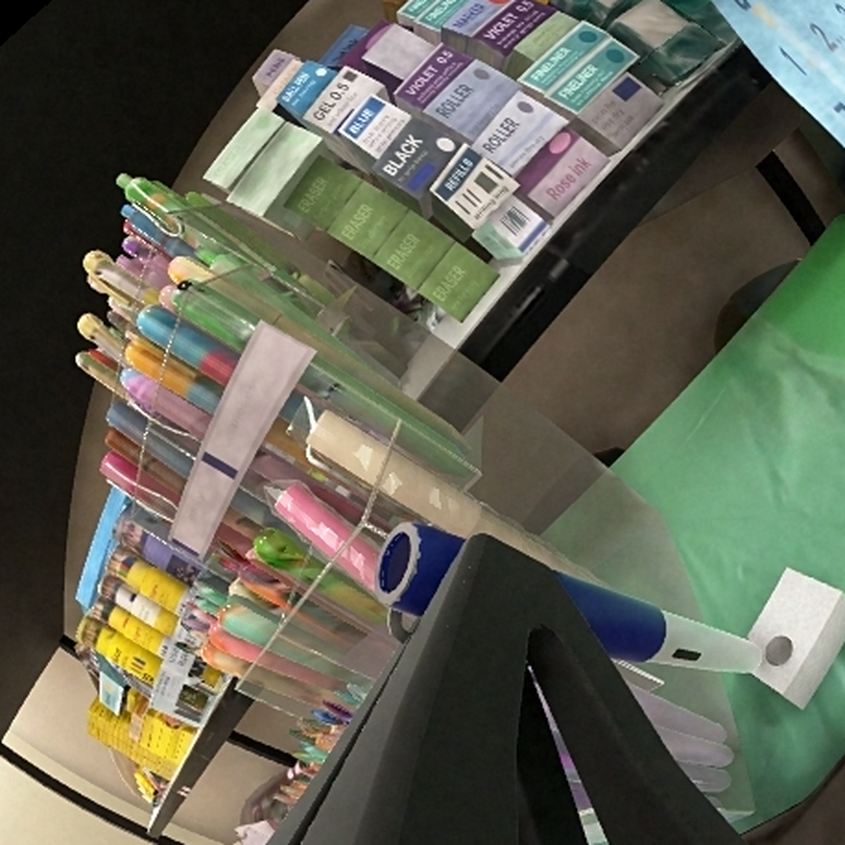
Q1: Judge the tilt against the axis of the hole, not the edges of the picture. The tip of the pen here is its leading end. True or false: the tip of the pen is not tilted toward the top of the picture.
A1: False
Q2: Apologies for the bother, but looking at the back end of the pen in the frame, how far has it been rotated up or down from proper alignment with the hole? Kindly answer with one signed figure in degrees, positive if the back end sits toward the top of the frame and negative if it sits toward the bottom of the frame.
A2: -14°
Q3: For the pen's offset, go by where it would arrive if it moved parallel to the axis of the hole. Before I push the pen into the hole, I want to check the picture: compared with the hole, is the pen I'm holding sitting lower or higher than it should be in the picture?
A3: lower
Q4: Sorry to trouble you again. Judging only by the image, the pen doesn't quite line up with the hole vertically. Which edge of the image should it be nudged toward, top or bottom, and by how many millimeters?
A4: Top, 4.9 mm
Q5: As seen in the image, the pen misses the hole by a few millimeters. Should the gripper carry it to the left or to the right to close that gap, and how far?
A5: To the right, 7.4 mm
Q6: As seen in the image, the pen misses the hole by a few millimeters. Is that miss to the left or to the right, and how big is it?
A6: To the left, 7.4 mm
